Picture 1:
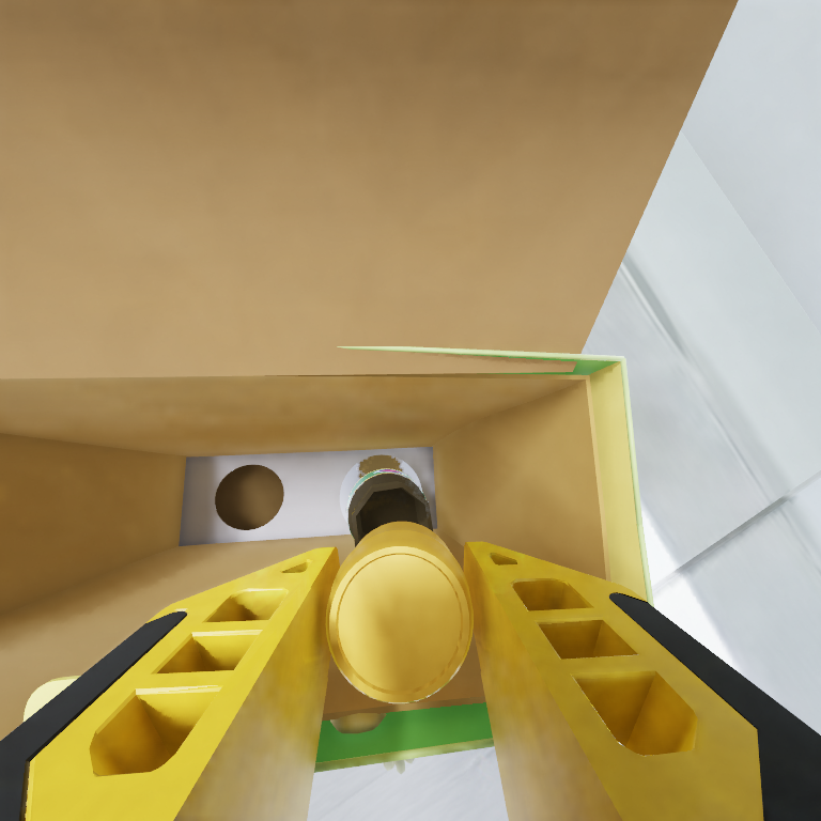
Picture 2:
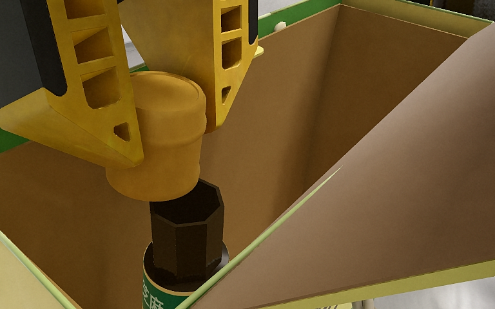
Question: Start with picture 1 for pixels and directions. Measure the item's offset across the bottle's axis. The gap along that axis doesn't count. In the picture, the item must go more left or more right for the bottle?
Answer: More left
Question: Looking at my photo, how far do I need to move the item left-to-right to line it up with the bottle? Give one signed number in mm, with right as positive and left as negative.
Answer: -2.5 mm
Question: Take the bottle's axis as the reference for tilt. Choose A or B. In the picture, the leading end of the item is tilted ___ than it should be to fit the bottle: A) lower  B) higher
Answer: A
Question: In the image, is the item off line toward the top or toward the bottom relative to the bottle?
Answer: Toward the bottom
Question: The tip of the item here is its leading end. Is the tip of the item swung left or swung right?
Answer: It's swung right.
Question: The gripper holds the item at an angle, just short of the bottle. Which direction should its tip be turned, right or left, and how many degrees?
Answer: Left, 6 degrees
